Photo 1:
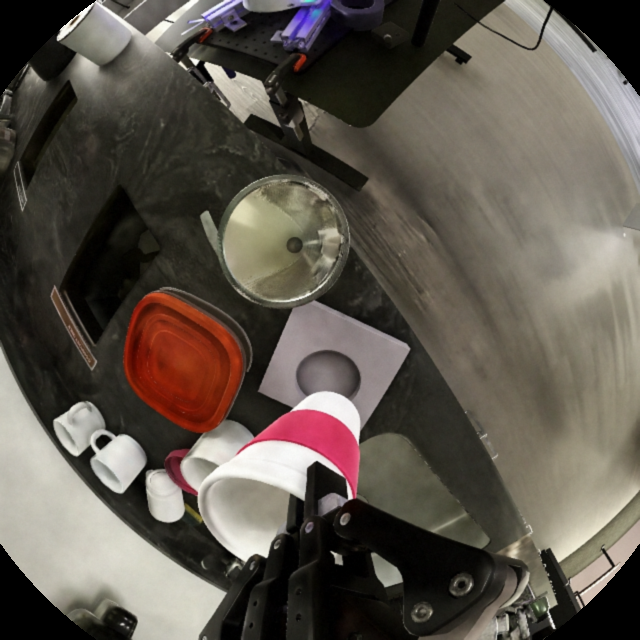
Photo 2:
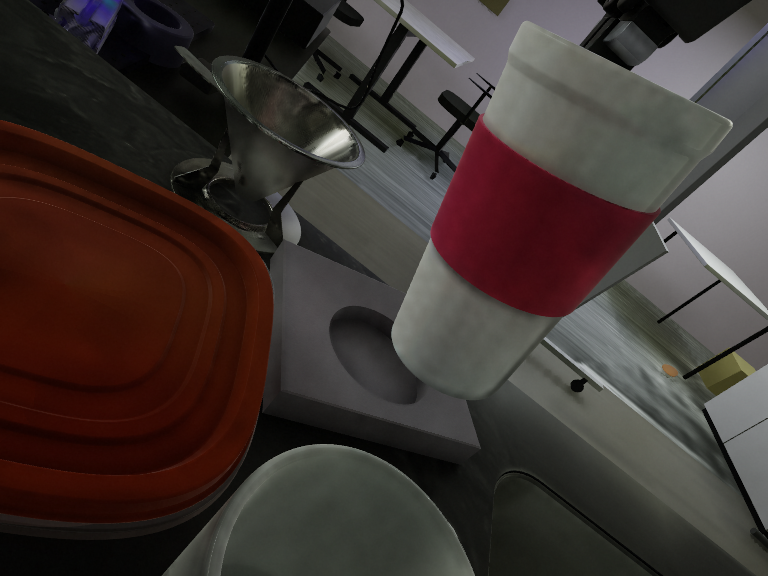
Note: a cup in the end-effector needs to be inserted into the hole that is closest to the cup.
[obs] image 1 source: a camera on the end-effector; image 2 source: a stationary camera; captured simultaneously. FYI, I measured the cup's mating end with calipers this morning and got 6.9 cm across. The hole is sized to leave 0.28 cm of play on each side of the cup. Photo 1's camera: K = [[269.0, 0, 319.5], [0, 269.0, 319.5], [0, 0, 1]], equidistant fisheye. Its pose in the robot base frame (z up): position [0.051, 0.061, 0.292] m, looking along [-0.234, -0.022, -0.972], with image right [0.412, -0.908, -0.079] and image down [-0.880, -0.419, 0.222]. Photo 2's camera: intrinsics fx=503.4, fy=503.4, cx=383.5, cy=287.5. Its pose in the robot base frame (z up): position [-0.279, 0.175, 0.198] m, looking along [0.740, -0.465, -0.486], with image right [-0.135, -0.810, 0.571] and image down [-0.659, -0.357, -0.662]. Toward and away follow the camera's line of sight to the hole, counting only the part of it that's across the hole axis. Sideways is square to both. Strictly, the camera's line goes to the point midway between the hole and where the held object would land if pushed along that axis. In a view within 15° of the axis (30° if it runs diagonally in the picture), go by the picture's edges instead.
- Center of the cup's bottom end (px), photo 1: (328, 421)
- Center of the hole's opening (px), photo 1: (327, 381)
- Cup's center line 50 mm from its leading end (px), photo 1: (315, 444)
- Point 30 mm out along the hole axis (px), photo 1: (325, 394)
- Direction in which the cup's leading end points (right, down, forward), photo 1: [0.24, -0.06, 0.97]
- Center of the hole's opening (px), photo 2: (381, 352)
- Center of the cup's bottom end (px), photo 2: (446, 354)
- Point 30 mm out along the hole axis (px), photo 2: (410, 321)
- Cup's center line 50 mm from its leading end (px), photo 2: (489, 285)
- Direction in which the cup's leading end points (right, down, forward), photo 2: [-0.38, 0.77, 0.52]
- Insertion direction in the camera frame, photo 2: [-0.57, 0.66, 0.49]
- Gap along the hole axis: 36.7 mm
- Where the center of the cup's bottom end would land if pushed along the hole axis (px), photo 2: (407, 391)
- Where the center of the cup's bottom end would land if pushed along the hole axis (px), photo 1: (329, 403)
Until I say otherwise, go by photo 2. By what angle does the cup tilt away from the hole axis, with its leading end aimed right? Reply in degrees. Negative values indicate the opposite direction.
12
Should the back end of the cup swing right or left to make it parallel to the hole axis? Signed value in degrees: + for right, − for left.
12
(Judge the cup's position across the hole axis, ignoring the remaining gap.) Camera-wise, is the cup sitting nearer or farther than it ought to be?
nearer
